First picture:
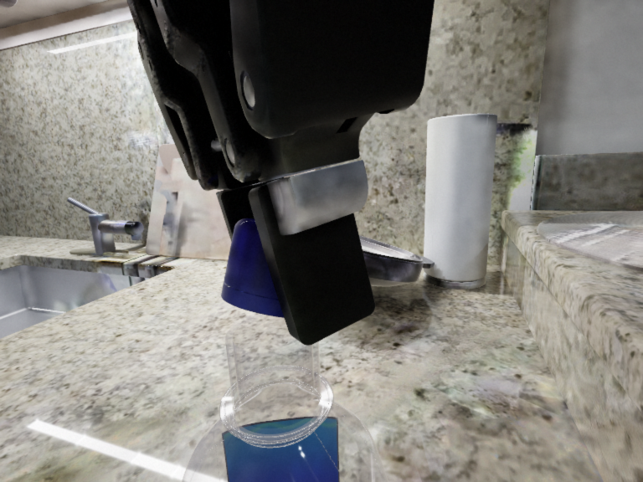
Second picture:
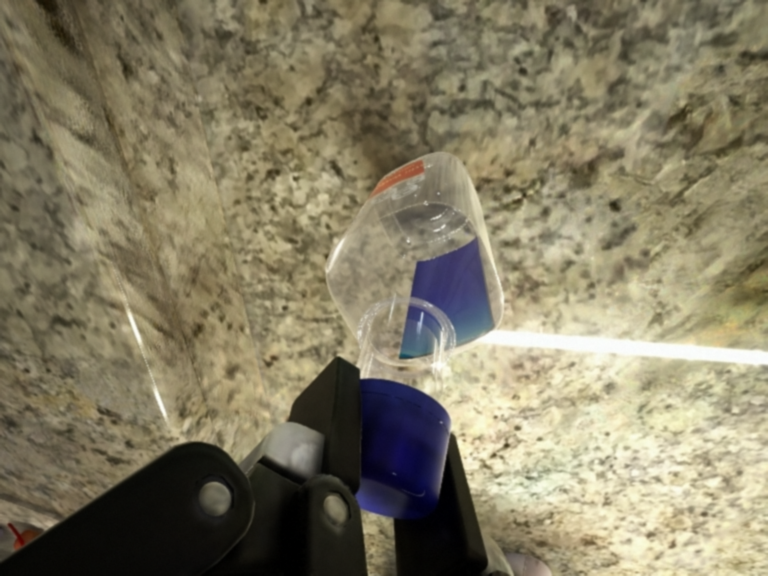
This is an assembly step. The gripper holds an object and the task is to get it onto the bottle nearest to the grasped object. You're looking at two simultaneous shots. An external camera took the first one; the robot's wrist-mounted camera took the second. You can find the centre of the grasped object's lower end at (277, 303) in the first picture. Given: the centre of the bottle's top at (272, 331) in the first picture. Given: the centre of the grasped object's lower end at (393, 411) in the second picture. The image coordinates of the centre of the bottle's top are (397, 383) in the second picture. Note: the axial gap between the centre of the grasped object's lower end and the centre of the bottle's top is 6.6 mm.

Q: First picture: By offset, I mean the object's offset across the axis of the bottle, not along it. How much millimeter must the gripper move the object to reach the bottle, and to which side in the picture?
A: 2.0 mm to the left
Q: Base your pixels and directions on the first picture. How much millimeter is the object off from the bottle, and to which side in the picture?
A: 2.0 mm to the right
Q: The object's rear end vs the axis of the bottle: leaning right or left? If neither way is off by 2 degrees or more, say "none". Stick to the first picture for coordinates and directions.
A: Right
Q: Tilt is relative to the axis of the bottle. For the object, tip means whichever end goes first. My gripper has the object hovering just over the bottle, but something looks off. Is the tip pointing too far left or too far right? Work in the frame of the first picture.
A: Too far left.
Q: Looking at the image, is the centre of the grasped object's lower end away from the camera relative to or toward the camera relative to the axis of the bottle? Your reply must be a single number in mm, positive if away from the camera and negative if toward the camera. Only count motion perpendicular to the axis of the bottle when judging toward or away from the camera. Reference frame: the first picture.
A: +3.2
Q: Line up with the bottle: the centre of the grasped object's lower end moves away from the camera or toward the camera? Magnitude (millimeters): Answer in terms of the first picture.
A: Toward, 3.2 mm
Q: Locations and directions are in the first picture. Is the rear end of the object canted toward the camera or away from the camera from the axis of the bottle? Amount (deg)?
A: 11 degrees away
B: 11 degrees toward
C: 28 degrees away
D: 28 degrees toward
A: A
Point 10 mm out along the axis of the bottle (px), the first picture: (269, 297)
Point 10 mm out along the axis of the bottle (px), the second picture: (393, 410)
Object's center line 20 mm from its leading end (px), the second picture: (372, 488)
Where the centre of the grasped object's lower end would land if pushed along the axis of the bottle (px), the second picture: (396, 393)
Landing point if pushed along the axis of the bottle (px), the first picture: (279, 325)
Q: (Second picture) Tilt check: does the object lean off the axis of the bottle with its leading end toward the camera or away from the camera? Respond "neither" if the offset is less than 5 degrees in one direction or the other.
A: Toward
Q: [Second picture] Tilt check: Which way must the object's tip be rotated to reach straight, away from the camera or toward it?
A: The tip must be rotated 17° away from the camera.
